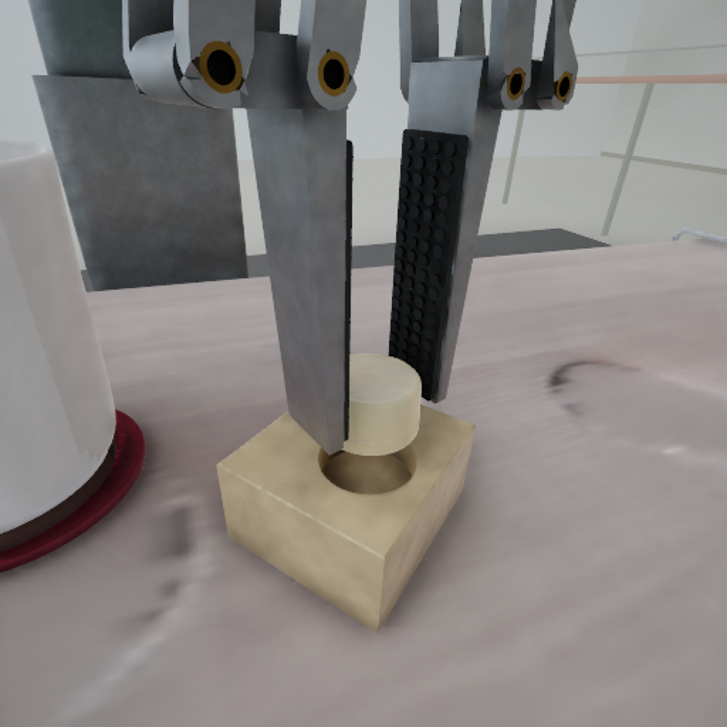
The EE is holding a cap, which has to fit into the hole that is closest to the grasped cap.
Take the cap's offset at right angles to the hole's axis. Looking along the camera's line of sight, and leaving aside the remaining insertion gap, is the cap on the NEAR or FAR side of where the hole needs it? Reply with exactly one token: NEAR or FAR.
FAR
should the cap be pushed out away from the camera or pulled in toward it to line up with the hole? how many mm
pulled in toward the camera, 3.0 mm
